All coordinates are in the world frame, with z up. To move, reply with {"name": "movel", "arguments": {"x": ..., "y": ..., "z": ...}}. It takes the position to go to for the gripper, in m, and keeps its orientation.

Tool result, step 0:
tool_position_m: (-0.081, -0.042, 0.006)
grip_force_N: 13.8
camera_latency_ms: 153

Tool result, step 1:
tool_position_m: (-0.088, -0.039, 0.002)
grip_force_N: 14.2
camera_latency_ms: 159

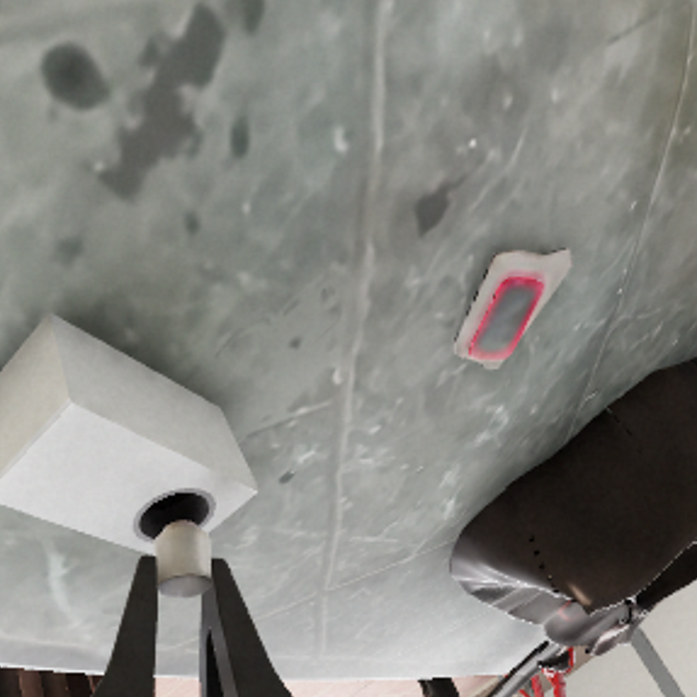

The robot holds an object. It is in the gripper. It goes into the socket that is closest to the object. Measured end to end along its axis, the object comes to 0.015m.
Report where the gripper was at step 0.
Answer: (-0.081, -0.042, 0.006)
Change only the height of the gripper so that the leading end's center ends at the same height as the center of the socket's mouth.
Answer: {"name": "movel", "arguments": {"x": -0.088, "y": -0.039, "z": -0.002}}
